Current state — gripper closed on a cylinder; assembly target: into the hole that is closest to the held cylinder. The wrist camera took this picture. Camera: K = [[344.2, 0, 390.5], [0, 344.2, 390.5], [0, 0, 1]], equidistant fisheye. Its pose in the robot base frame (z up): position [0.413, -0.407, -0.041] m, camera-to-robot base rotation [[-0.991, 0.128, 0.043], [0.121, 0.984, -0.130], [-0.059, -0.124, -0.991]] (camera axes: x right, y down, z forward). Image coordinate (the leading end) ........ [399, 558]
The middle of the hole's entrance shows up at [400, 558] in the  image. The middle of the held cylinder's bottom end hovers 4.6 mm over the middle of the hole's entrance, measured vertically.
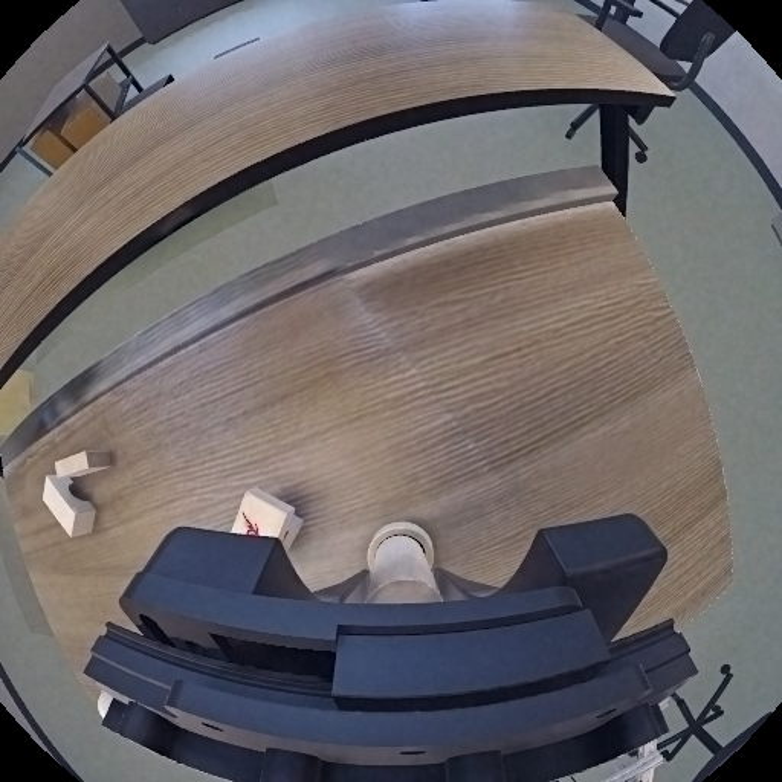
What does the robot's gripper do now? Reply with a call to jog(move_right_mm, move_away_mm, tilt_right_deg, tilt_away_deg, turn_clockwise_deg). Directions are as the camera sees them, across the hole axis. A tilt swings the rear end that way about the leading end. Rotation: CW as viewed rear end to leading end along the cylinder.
jog(0.4, 1.6, -2, 7, 0)

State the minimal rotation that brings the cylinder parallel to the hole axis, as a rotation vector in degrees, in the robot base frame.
[-6, 4, 0]

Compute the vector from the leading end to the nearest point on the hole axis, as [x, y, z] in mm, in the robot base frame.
[-0.1, 1.7, 0.0]

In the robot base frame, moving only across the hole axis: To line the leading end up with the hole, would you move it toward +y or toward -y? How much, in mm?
+y, 1.7 mm

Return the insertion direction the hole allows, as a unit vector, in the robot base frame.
[0.00, 0.00, -1.00]
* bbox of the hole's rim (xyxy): [374, 534, 427, 581]
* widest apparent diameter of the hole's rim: 53 px
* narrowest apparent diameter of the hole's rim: 47 px
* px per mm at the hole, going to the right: 1.6
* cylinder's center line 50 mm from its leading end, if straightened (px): [395, 593]
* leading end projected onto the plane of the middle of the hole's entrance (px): [399, 556]
